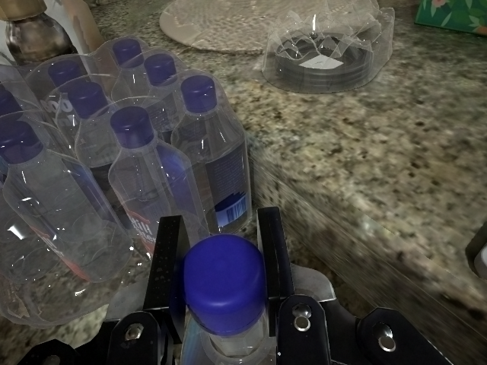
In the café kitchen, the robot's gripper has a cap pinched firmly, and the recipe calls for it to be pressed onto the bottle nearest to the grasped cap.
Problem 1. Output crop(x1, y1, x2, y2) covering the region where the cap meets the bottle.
crop(150, 210, 290, 350)
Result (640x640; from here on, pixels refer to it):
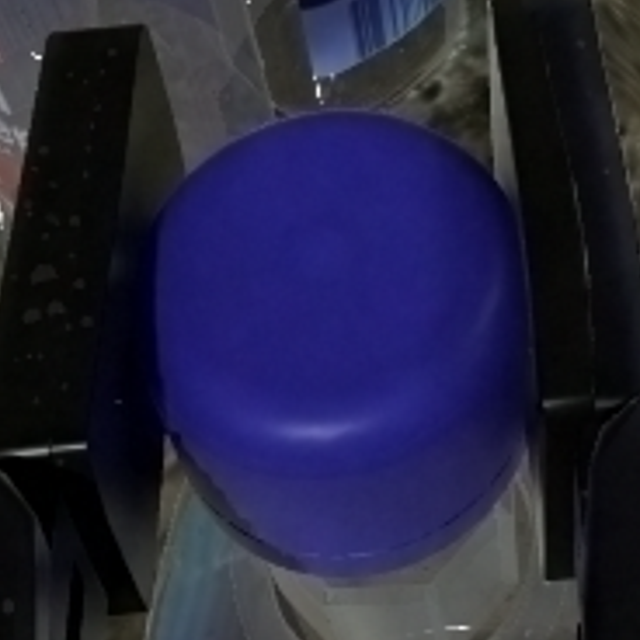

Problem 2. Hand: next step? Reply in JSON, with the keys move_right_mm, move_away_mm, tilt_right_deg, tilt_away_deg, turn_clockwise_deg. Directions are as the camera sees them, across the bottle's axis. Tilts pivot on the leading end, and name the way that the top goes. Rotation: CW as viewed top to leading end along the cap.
{"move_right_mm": 0.4, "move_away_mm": -1.5, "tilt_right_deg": -1, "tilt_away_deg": -3, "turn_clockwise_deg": 0}
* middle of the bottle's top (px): (379, 464)
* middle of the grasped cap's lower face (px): (355, 390)
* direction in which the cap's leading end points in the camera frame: [0.08, 0.73, 0.68]
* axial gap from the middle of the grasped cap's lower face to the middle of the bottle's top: 12.0 mm
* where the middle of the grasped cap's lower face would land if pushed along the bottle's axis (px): (370, 448)
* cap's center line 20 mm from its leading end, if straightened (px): (325, 270)
